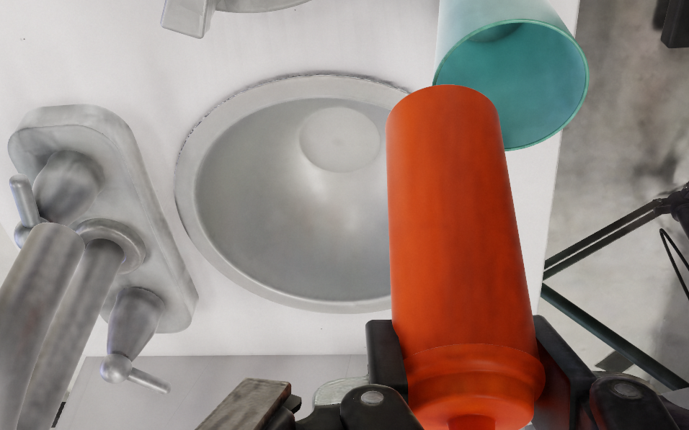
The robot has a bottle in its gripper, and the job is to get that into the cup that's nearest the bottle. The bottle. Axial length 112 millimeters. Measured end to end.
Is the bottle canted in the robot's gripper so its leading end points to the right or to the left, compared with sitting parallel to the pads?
right
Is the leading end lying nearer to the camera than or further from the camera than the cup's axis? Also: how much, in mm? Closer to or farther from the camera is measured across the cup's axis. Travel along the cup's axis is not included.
0.0 mm
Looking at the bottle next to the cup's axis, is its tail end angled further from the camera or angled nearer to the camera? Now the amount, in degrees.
further, 10°
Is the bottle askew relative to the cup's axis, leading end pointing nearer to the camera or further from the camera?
nearer
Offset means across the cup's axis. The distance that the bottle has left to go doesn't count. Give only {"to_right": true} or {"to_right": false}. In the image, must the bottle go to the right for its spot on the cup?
{"to_right": true}
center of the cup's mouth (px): (508, 90)
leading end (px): (441, 124)
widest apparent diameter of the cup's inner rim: 153 px
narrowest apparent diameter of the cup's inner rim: 122 px
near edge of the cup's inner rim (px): (500, 24)
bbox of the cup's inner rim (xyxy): [434, 23, 585, 148]
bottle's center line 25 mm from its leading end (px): (447, 186)
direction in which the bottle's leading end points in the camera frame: [0.04, -0.78, 0.62]
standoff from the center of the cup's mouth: 11.8 mm
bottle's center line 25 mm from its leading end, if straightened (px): (445, 175)
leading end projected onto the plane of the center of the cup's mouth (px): (439, 104)
